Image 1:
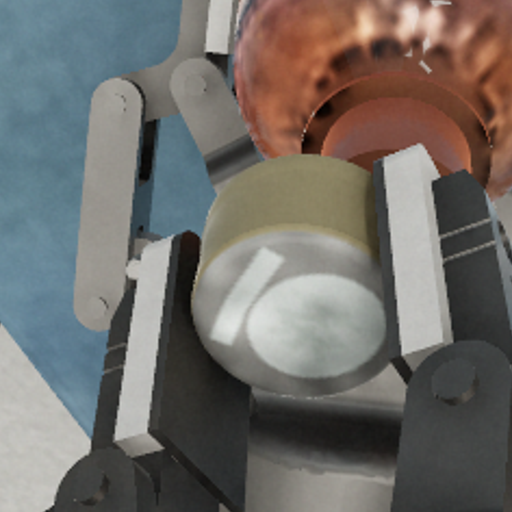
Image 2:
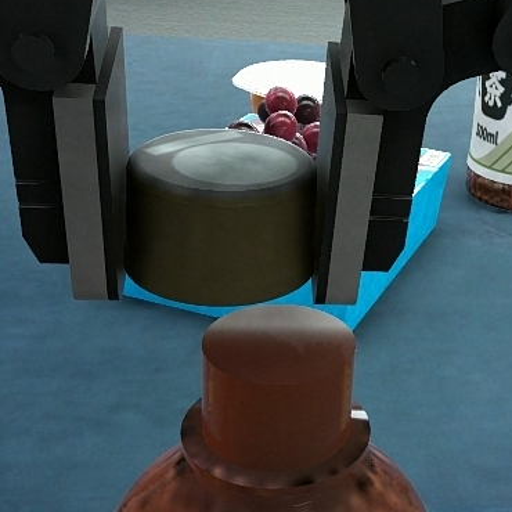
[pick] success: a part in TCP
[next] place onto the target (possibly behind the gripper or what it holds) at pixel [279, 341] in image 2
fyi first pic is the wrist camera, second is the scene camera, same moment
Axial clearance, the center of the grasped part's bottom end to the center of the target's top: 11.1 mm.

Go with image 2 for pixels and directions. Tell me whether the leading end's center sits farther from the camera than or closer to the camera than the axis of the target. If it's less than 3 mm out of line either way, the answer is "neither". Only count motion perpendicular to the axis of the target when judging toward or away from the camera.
farther
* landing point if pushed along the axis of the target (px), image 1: [316, 202]
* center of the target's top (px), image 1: [392, 218]
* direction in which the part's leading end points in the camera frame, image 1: [0.10, -0.58, 0.81]
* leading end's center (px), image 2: [221, 260]
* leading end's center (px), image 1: [309, 244]
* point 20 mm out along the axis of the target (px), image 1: [387, 299]
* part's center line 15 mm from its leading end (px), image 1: [300, 308]
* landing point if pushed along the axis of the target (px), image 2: [221, 319]
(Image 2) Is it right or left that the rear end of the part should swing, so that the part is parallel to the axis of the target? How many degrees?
left, 1°
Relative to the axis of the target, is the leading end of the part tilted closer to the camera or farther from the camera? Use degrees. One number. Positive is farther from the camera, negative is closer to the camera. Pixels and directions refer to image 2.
0
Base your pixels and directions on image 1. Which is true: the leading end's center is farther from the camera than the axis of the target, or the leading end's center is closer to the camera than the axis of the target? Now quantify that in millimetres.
closer, 1.4 mm
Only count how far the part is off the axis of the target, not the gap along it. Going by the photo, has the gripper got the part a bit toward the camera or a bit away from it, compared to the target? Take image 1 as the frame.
A bit toward the camera, 1.4 mm.
